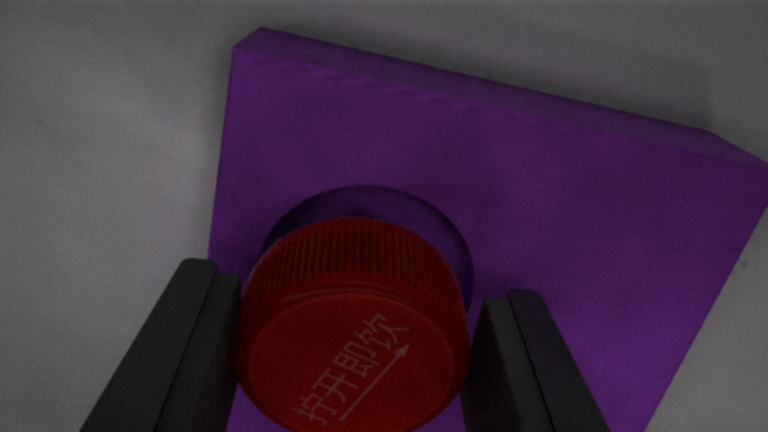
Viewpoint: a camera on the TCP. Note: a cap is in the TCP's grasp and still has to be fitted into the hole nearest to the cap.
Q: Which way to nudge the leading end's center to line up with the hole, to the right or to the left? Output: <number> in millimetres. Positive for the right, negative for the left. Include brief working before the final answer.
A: Leading end at (353, 305), hole at (365, 286)
Gap along the axis ≈ 12.3 mm
Pushed straight in, it lands at (355, 262)
Its miss has a component of 10.2 px to the left
Scale that way ≈ 6.24 px/mm
Offset = 10.2 / 6.24 = 1.6 mm
=> +1.6
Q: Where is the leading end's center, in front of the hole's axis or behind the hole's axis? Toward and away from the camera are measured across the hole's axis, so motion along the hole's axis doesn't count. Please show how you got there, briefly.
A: Leading end at (353, 305), hole at (365, 286)
Gap along the axis ≈ 12.3 mm
Pushed straight in, it lands at (355, 262)
Its miss has a component of 23.7 px toward the viewer
Scale that way ≈ 5.41 px/mm
Offset = 23.7 / 5.41 = 4.4 mm
=> in front
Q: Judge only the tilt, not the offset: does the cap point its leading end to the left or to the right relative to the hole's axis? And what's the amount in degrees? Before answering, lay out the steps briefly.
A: Leading end at (353, 305)
10 mm back along its center line: (352, 358)
If it were straight, that would be at (351, 350)
The difference has a component of 0.9 px to the right
At about 8.03 px/mm, that's 0.9 / 8.03 = 0.1 mm
Its rear end leans asin(0.1 / 10) = 1° that way, so its leading end points to the left
=> left, 1°
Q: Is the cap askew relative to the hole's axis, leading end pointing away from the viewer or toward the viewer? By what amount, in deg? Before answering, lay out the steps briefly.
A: Leading end at (353, 305)
10 mm back along its center line: (352, 358)
If it were straight, that would be at (351, 350)
The difference has a component of 7.8 px away from the viewer
At about 6.5 px/mm, that's 7.8 / 6.5 = 1.2 mm
Its rear end leans asin(1.2 / 10) = 7° that way, so its leading end points toward the viewer
=> toward, 7°
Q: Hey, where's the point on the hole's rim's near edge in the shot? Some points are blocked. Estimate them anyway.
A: (369, 184)
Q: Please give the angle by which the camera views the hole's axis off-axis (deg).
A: 32°
